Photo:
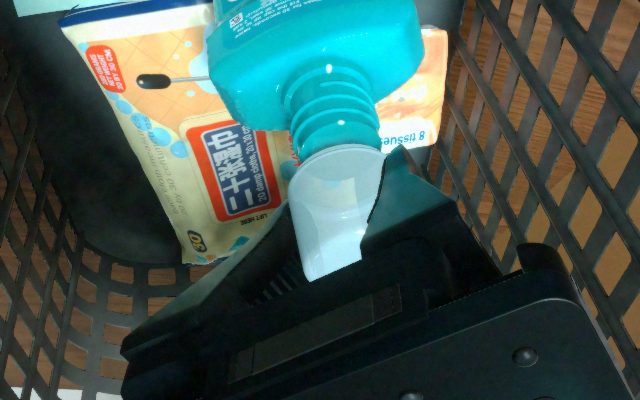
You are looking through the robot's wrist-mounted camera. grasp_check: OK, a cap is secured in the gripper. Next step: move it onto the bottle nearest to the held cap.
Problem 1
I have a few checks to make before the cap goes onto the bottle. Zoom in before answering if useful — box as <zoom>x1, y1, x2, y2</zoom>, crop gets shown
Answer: <zoom>220, 110, 420, 310</zoom>
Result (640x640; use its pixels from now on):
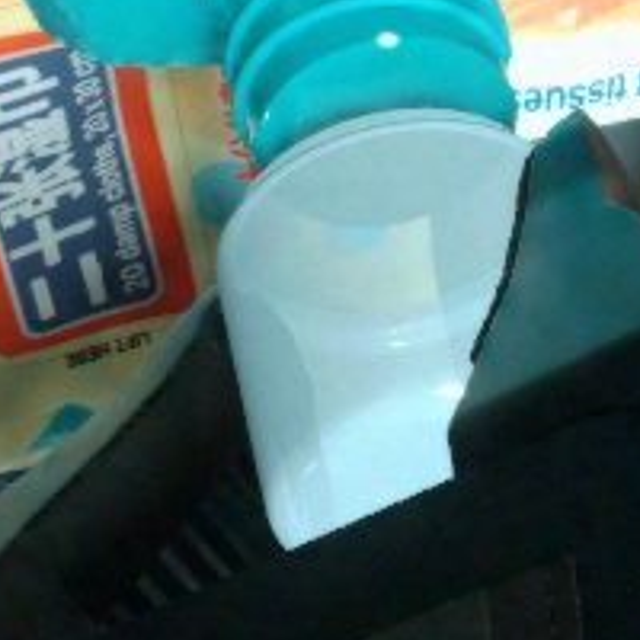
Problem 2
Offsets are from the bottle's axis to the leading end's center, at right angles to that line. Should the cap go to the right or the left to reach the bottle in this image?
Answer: The right
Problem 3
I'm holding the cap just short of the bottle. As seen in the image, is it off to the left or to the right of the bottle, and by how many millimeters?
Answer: To the left, 2 mm
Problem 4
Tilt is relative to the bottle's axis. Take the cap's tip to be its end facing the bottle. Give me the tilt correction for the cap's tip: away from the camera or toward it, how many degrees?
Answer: Away from the camera, 3°
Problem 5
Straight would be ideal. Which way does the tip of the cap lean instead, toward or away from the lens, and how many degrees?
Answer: Toward the lens, 3°
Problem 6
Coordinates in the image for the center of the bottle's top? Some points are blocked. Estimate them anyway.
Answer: [388, 143]
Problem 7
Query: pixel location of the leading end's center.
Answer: [389, 215]
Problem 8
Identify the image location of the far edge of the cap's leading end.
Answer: [412, 305]
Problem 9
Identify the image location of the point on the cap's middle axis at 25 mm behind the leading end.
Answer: [443, 433]
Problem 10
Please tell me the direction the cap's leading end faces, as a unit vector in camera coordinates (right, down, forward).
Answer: [-0.17, -0.79, 0.60]
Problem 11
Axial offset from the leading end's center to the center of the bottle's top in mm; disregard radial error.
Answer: 9 mm
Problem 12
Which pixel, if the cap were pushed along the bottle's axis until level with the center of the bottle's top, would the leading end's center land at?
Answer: [373, 148]
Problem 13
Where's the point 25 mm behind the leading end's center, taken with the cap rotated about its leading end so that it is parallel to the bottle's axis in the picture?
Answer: [440, 424]
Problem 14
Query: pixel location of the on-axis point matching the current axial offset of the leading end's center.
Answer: [405, 210]
